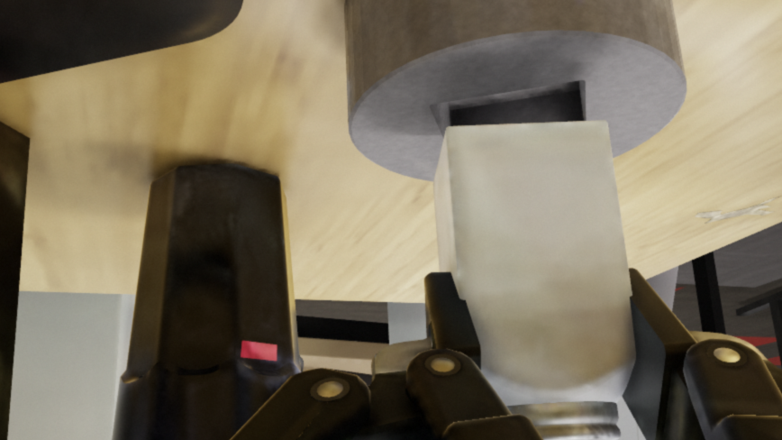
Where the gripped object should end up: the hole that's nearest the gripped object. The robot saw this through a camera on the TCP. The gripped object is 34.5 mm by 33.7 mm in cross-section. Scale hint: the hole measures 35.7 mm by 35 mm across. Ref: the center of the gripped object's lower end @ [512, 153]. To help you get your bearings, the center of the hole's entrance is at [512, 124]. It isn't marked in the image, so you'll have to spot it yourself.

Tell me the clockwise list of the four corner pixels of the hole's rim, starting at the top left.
[428, 104], [585, 79], [586, 142], [453, 161]
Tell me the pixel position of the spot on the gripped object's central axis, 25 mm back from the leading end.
[523, 257]
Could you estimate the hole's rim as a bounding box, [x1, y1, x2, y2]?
[428, 79, 586, 161]
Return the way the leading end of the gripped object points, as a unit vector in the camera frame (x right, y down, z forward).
[-0.05, -0.96, 0.27]
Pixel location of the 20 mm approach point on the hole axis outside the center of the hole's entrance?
[520, 199]
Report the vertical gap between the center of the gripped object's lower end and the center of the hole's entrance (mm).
12.6
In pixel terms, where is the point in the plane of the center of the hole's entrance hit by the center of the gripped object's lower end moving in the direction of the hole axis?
[507, 104]
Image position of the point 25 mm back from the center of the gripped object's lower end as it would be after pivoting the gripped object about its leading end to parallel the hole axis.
[523, 256]
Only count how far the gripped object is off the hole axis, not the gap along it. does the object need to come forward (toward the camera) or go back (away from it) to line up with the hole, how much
back, 11.4 mm
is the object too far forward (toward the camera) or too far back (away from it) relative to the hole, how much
too far forward, 11.4 mm
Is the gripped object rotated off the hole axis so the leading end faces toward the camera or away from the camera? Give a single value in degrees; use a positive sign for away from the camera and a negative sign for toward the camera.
-1
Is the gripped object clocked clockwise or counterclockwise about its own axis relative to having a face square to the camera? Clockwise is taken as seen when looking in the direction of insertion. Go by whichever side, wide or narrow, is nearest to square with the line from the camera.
clockwise
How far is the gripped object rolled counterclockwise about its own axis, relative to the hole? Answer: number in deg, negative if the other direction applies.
-16
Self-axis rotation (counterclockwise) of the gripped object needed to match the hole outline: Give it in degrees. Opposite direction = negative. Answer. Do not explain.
16
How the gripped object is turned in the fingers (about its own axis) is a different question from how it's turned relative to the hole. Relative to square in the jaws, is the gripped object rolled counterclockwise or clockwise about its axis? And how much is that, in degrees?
2° clockwise
